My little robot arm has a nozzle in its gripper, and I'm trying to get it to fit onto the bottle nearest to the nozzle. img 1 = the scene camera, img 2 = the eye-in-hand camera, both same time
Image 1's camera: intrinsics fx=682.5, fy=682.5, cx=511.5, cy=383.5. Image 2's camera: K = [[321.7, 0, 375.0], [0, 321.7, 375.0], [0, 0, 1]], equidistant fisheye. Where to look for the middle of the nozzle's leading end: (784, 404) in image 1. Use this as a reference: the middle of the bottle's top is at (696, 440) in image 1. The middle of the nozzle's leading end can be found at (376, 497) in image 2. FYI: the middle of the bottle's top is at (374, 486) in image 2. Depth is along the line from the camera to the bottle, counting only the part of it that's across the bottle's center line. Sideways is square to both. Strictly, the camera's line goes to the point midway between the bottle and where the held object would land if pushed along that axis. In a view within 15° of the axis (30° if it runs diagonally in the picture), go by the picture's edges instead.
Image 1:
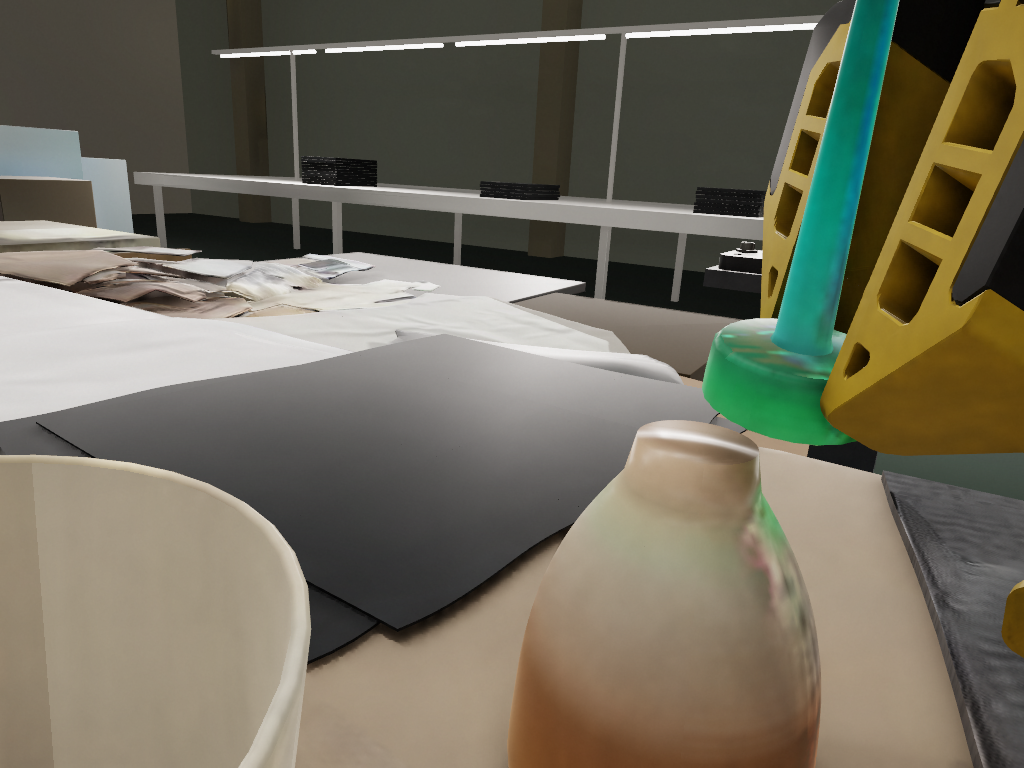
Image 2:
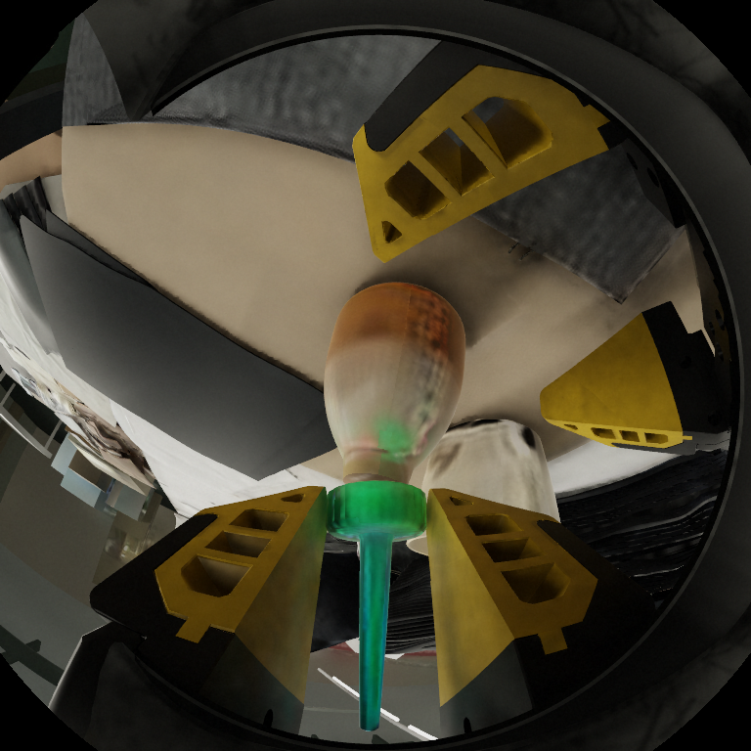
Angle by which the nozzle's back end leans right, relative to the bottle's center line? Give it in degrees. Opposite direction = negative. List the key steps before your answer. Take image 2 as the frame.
Leading end at (376, 497)
50 mm back along its center line: (376, 653)
If it were straight, that would be at (346, 650)
The difference has a component of 29.8 px right
At about 3.59 px/mm, that's 29.8 / 3.59 = 8.3 mm
Its back end leans asin(8.3 / 50) = 10° that way, so its leading end points left
Answer: 10
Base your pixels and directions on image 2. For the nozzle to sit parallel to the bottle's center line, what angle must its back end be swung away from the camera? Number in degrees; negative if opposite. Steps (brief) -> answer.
If it were straight, the nozzle would be seen about 72° from end-on
It's seen about 71° from end-on
Its back end leans 72 - 71 = 1° closer to the camera, so its leading end points farther from the camera
Answer: 1
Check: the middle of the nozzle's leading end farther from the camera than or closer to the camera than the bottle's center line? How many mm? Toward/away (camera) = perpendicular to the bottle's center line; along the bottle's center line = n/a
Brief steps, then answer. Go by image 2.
Image 2: leading end at (376, 497), bottle at (374, 486)
Image 1: leading end at (784, 404), bottle at (696, 440)
Let g be the gap along the axis, d the offset away from image 2's camera, and s the offset to the right in image 2
s ≈ 1.4 mm
In image 2 it looks 3.5 mm out along the axis: 0.94 g + 0.35 d = 3.5
In image 1 it looks 15.4 mm across the axis (right is positive): -0.98 d + 0.21 s = 15.4
Solving: g = 9.5 mm, d = -15.4 mm
Answer: 15.4 mm closer
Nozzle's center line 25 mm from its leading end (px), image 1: (817, 281)
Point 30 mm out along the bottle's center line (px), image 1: (717, 293)
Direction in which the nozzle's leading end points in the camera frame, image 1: [-0.06, 0.89, 0.45]
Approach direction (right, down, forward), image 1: [-0.05, 0.96, 0.29]
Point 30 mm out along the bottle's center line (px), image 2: (359, 563)
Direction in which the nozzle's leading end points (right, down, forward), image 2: [0.00, -0.76, 0.65]
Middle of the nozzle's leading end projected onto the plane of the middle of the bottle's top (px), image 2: (380, 471)
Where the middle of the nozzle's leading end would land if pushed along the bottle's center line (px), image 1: (776, 449)
